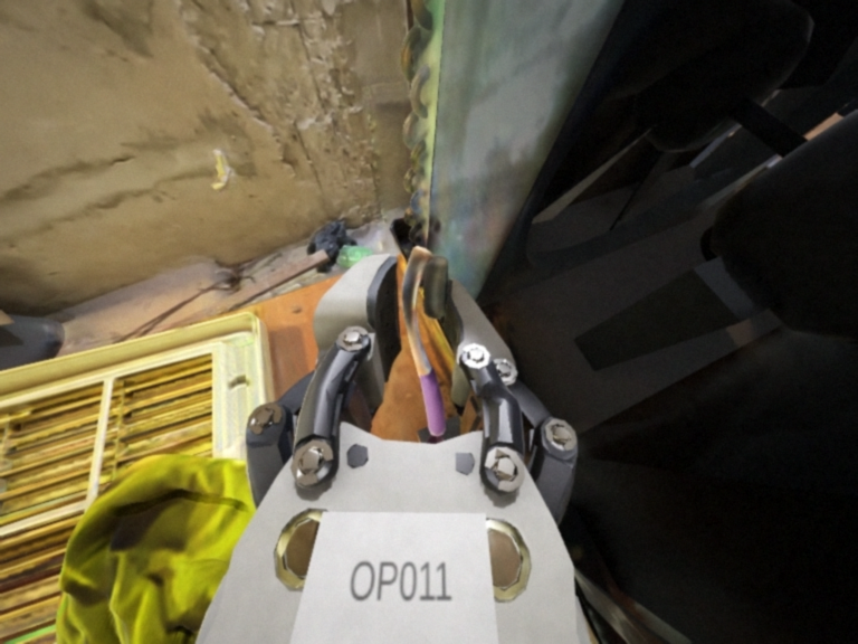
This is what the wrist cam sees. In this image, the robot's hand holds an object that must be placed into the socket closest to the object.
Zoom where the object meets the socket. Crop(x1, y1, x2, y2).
crop(380, 360, 500, 480)
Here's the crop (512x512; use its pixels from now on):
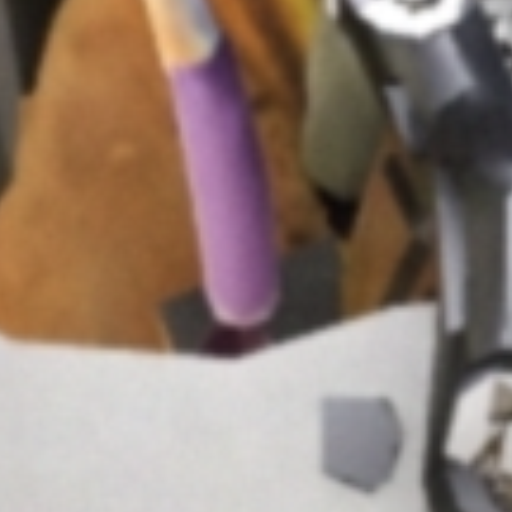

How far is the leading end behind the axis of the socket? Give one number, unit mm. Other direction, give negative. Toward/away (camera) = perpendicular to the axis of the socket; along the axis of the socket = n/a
+4

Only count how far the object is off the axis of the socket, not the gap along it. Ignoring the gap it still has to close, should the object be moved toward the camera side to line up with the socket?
Yes

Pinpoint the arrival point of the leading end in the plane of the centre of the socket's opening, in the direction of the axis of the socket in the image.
(247, 333)

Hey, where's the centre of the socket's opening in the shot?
(236, 356)

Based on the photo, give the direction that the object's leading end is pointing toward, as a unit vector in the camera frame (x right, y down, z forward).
[0.08, 0.79, 0.60]

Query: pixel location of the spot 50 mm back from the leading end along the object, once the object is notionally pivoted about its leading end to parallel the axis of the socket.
(224, 114)

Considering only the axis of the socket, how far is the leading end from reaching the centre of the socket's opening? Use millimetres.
13 mm

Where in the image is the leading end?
(243, 293)
